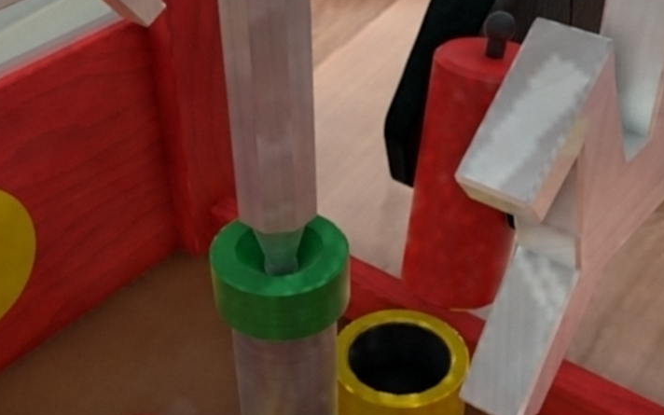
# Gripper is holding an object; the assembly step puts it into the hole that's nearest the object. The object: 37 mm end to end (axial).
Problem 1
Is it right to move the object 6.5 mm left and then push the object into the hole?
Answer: Not yet. Swing the object's tail end 5° left and 9° to the near side, pivoting on its leading end. Then make that move, and push it straight in.
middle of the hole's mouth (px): (399, 354)
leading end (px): (451, 284)
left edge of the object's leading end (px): (399, 277)
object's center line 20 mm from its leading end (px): (476, 149)
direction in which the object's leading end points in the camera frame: [-0.09, 0.83, 0.55]
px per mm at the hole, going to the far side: 4.9
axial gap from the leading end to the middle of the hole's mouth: 13.8 mm
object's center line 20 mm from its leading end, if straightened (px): (461, 159)
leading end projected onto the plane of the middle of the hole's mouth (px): (444, 356)
